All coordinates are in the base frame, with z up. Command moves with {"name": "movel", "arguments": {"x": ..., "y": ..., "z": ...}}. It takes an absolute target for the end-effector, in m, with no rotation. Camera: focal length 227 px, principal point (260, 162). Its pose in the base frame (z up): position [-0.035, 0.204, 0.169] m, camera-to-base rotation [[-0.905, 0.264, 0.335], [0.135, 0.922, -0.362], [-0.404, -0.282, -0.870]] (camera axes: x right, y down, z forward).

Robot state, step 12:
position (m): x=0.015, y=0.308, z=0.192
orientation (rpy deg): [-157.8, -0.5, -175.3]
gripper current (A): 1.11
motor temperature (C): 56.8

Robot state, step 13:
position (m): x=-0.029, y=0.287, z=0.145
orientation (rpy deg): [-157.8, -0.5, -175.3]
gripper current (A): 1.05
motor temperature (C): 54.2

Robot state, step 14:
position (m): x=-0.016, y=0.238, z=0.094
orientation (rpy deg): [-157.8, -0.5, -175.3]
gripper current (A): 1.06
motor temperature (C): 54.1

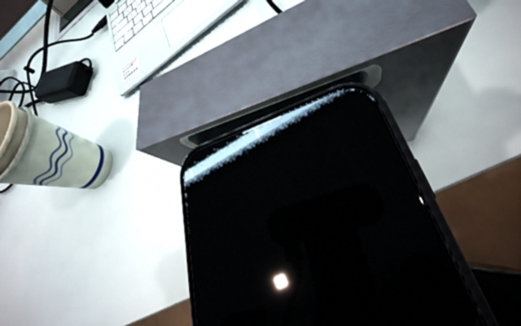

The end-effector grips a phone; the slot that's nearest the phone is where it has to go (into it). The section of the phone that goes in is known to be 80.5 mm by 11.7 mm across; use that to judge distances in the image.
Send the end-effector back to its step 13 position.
{"name": "movel", "arguments": {"x": -0.029, "y": 0.287, "z": 0.145}}

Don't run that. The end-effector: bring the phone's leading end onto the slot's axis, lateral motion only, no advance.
{"name": "movel", "arguments": {"x": -0.016, "y": 0.238, "z": 0.085}}

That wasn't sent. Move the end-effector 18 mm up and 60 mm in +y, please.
{"name": "movel", "arguments": {"x": -0.016, "y": 0.298, "z": 0.112}}
